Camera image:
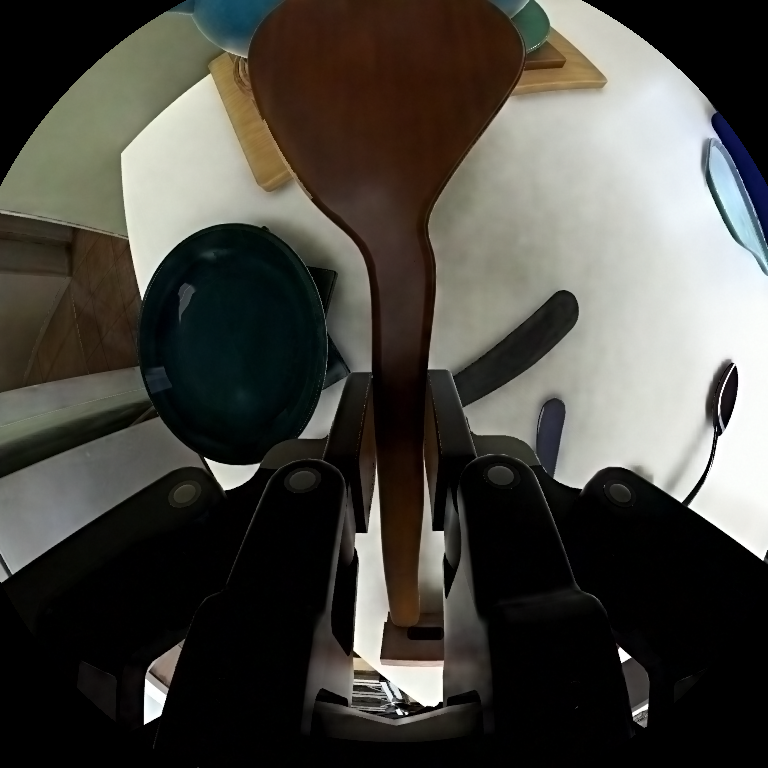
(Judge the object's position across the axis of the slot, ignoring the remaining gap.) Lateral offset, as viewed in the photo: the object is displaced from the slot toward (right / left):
Left
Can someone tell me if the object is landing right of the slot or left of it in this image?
It's landing left of it.
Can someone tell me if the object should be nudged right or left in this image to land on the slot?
It should be nudged right.
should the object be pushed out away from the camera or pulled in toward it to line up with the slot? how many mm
pulled in toward the camera, 6.2 mm
